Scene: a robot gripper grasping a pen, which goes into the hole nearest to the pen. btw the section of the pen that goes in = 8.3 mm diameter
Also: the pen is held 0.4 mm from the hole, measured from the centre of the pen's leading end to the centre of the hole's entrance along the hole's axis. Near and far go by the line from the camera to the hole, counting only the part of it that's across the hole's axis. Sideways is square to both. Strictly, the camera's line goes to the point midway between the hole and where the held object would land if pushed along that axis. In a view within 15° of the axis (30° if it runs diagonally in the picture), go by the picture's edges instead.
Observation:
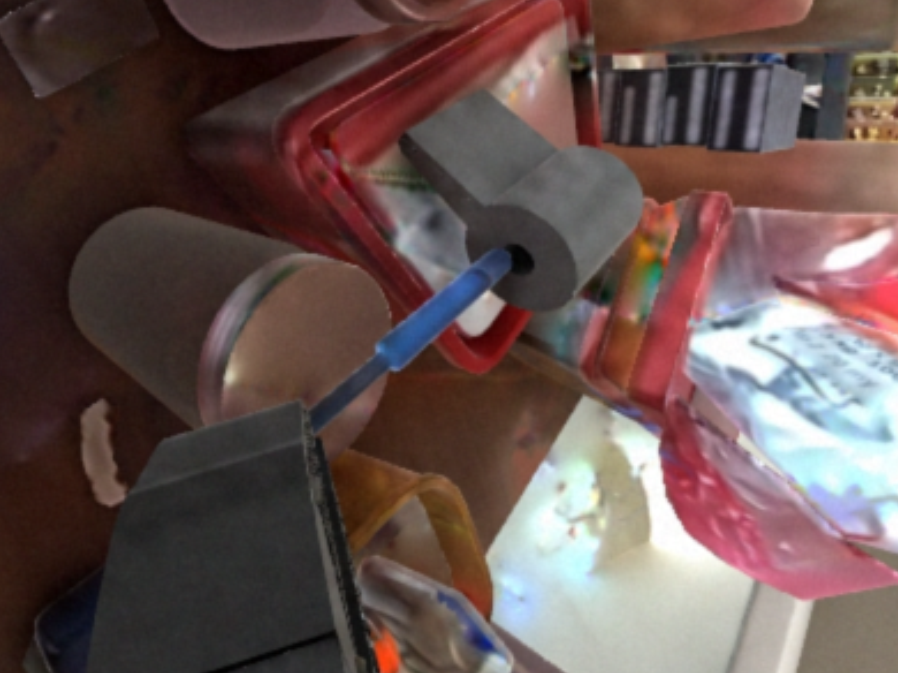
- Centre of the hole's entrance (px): [517, 259]
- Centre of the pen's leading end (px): [504, 256]
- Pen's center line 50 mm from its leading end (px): [396, 349]
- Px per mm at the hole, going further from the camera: 2.5
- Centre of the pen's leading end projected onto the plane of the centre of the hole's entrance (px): [504, 255]
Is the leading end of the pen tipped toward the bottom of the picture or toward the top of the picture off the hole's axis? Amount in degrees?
Down, 1°
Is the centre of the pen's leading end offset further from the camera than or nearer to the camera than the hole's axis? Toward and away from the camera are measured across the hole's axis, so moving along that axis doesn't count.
Further
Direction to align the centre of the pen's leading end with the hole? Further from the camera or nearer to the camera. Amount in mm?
Nearer, 2.4 mm
